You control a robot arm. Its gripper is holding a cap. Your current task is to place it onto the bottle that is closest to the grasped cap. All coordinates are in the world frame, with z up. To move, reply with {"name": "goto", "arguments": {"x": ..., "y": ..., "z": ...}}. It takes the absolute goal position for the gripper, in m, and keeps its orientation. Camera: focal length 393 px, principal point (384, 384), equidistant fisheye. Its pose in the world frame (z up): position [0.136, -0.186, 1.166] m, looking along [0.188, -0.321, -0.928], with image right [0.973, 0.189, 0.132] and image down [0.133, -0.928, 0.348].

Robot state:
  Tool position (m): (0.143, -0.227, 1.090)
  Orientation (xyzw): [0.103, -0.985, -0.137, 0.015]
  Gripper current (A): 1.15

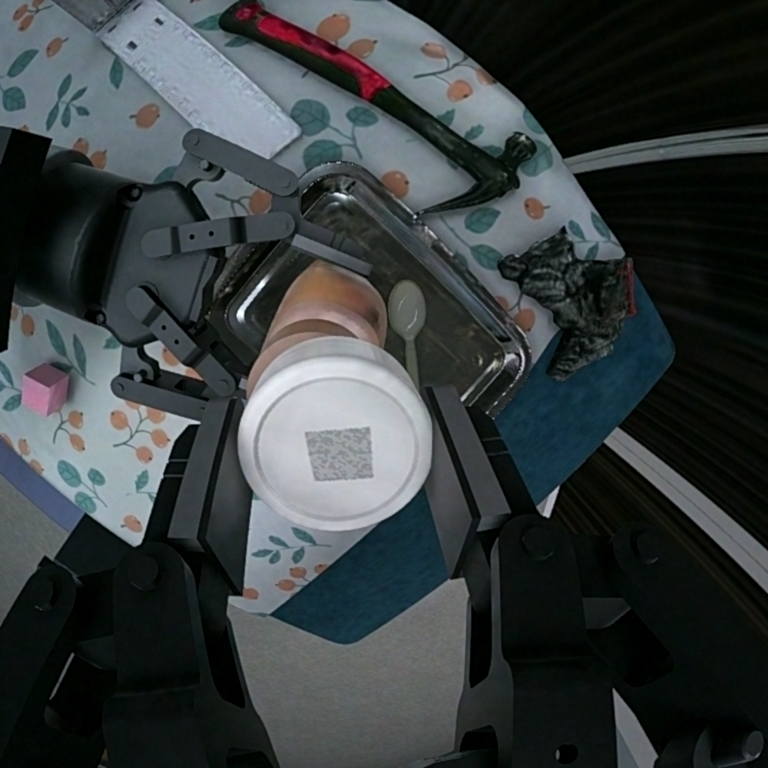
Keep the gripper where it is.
{"name": "goto", "arguments": {"x": 0.143, "y": -0.227, "z": 1.090}}
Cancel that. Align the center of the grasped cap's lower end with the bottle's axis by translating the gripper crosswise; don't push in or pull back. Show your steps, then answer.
Now at (0.143, -0.227, 1.090)
Move by (-0.006, -0.001, 0.000)
x: 0.143 - 0.006 = 0.137
y: -0.227 - 0.001 = -0.228
z: 1.090 + 0.000 = 1.090
Answer: {"name": "goto", "arguments": {"x": 0.137, "y": -0.228, "z": 1.090}}
